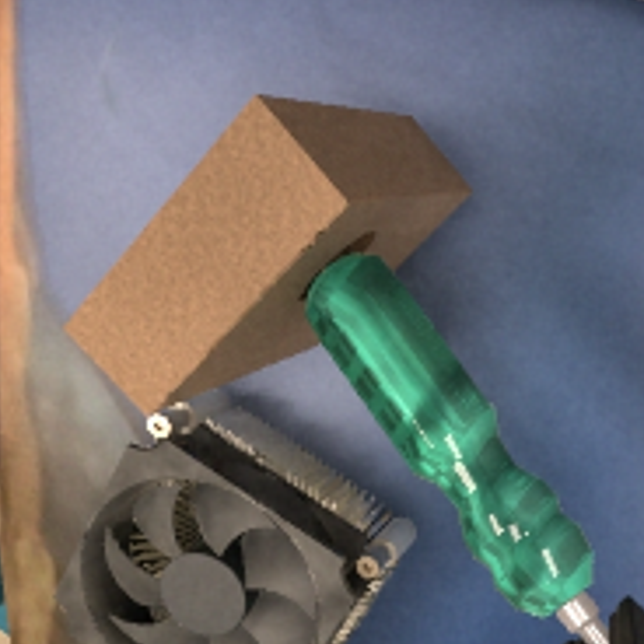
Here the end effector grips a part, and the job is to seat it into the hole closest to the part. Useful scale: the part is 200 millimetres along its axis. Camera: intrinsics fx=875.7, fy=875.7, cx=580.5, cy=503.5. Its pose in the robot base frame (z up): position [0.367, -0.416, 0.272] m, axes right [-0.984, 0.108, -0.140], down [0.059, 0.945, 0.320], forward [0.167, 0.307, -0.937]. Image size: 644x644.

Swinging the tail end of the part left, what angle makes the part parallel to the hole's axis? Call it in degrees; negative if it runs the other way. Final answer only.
-3.9
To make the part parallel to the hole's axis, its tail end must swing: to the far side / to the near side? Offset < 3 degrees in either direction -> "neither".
far side
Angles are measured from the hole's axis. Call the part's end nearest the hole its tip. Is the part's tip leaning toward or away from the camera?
It's leaning away from the camera.
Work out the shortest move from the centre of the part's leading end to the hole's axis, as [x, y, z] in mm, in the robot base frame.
[-1.3, -0.9, -2.8]
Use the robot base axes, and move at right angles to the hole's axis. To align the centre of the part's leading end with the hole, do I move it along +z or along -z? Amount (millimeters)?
-z, 2.8 mm
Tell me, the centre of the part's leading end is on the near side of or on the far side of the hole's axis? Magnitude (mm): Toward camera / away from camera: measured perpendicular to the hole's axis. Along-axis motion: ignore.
Can't tell exactly from this view: probably between 4.0 mm to the near side and 12.0 mm to the far side. I'd look again from closer, or from another side.
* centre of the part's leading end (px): (334, 277)
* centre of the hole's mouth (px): (338, 266)
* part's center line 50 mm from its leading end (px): (455, 438)
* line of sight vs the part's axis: 64.8 degrees
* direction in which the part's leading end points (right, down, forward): [-0.60, -0.79, 0.08]
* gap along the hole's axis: 1.9 mm
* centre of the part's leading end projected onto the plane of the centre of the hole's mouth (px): (329, 271)
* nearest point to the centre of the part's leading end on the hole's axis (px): (343, 272)
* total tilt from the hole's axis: 14.3 degrees
